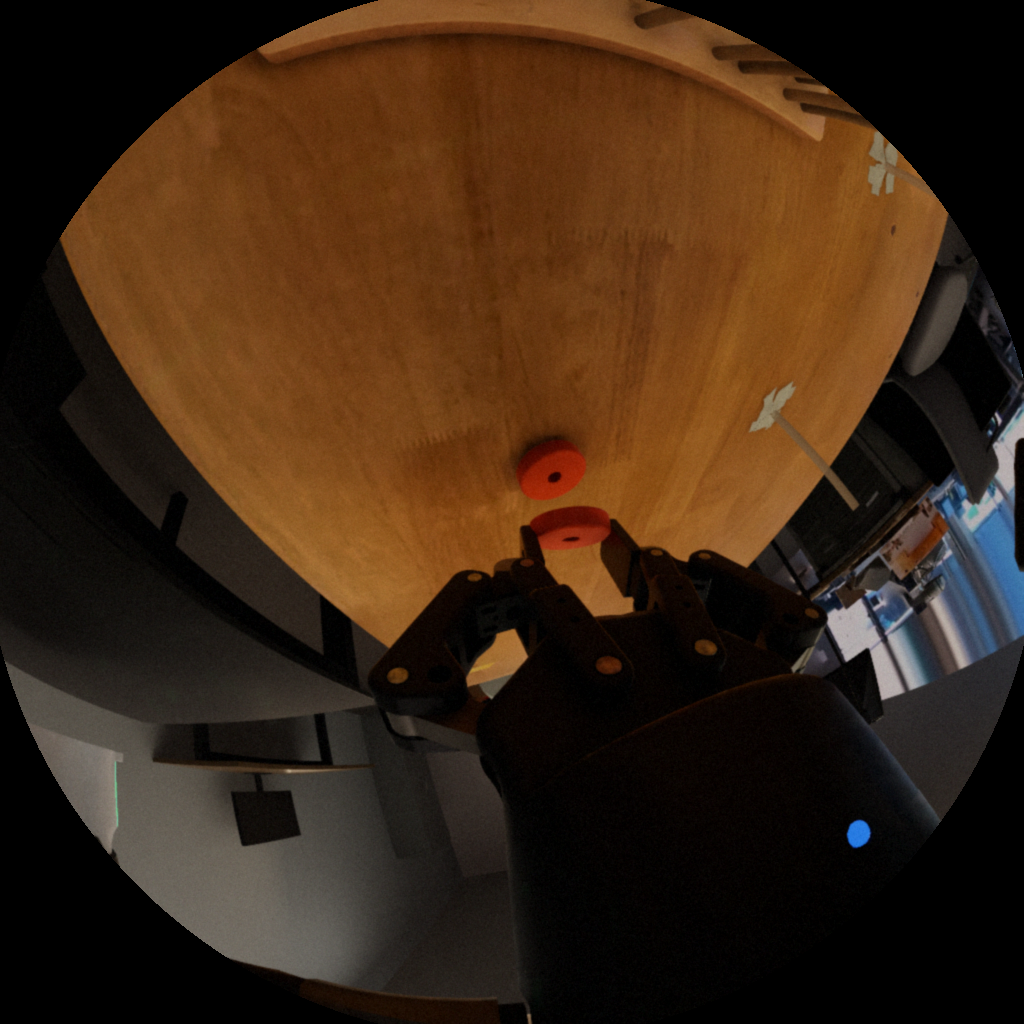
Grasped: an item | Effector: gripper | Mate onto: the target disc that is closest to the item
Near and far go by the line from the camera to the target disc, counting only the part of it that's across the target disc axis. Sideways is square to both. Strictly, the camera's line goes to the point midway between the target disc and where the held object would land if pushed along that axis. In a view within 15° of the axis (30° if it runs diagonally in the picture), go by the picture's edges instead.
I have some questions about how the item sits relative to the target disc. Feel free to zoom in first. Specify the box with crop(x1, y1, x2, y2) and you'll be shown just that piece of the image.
crop(460, 410, 640, 590)
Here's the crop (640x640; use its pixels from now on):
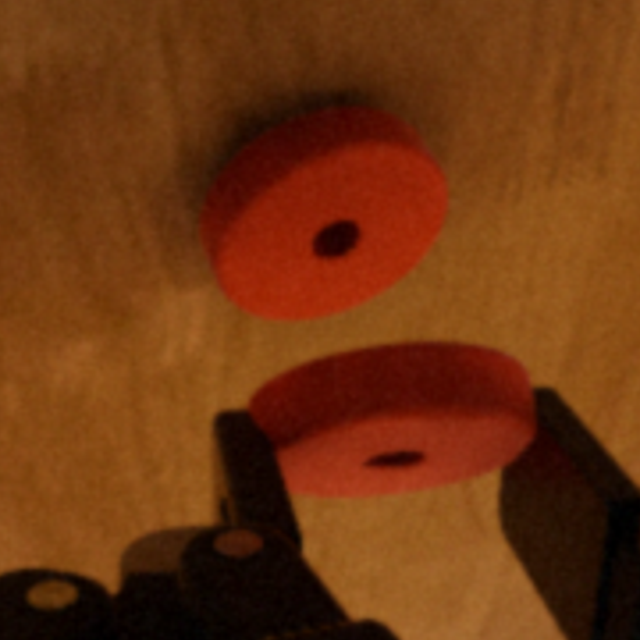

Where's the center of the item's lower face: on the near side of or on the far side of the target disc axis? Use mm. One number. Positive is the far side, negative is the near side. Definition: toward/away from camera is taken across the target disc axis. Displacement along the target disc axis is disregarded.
-6.4

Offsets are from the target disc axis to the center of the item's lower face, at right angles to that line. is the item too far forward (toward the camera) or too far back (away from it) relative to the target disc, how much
too far forward, 6.4 mm

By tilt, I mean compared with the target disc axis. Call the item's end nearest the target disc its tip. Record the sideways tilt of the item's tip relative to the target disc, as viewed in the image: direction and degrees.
Right, 18°

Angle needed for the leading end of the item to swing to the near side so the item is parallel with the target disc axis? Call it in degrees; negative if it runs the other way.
-11

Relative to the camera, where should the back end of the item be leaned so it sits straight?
Toward the camera

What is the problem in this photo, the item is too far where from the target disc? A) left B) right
A

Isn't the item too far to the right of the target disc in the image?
No

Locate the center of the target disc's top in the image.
(337, 240)

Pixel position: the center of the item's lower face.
(387, 391)

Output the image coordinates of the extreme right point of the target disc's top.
(449, 183)

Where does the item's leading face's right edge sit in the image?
(528, 367)

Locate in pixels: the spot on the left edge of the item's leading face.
(249, 414)

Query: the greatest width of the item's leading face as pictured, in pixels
285

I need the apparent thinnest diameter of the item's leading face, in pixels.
91

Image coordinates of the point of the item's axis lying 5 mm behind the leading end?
(391, 427)

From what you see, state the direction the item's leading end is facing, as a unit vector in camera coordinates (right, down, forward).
[-0.07, -0.93, 0.35]

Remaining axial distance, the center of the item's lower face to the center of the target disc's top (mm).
30.5 mm

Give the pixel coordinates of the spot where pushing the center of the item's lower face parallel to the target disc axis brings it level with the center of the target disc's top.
(305, 227)
